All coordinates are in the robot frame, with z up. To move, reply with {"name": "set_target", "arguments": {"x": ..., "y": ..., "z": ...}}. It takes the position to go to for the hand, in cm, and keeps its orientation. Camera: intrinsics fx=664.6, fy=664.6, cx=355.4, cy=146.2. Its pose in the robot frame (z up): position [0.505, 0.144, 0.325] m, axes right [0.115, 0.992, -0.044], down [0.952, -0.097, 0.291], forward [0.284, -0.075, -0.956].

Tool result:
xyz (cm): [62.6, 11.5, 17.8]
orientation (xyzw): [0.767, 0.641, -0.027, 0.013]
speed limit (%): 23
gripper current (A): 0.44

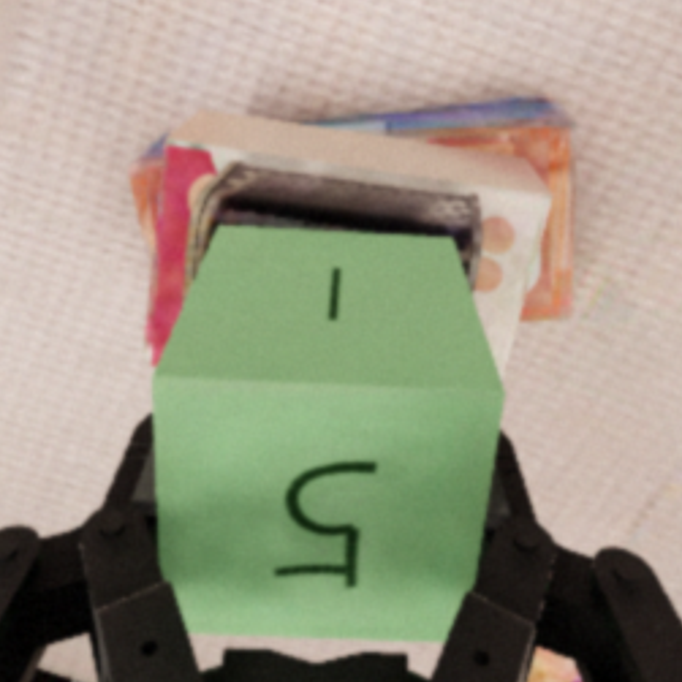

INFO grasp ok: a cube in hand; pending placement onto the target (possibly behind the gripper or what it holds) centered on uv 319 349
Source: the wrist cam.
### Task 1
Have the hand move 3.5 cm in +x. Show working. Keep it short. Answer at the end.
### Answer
Now at [62.6, 11.5, 17.8]
Move by [3.5, 0.0, 0.0]
x: 62.6 + 3.5 = 66.1
y: 11.5 + 0.0 = 11.5
z: 17.8 + 0.0 = 17.8
So: {"name": "set_target", "arguments": {"x": 66.1, "y": 11.5, "z": 17.8}}

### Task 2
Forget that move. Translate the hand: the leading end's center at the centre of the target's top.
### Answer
{"name": "set_target", "arguments": {"x": 63.4, "y": 11.0, "z": 17.5}}
